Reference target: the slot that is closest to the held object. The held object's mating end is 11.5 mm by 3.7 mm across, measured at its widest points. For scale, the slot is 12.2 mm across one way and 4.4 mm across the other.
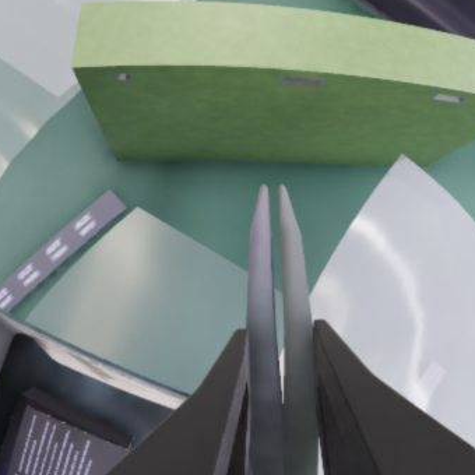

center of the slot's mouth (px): (303, 81)
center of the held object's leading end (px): (272, 183)
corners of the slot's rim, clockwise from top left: (286, 77), (323, 80), (319, 86), (282, 83)
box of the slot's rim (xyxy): [282, 77, 323, 86]
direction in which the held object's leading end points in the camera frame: [-0.04, -0.98, 0.17]
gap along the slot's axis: 33.7 mm
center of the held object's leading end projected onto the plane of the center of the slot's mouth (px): (268, 80)
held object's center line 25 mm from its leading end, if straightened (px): (276, 269)
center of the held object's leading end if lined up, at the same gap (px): (310, 183)
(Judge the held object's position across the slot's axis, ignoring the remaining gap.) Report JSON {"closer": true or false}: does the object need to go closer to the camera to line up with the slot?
{"closer": false}
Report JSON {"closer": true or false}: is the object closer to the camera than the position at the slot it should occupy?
{"closer": true}
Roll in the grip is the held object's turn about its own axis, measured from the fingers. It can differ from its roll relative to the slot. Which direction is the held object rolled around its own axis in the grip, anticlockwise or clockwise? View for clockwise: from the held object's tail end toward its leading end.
anticlockwise
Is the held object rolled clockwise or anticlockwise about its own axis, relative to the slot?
anticlockwise
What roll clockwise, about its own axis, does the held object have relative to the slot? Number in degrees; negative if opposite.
-23
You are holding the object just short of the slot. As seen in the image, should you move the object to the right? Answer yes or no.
Yes
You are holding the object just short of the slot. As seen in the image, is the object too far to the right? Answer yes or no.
No
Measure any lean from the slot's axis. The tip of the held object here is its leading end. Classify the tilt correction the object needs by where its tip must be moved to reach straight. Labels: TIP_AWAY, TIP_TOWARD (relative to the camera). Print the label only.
TIP_TOWARD
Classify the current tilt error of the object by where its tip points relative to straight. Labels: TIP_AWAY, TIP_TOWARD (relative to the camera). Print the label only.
TIP_AWAY
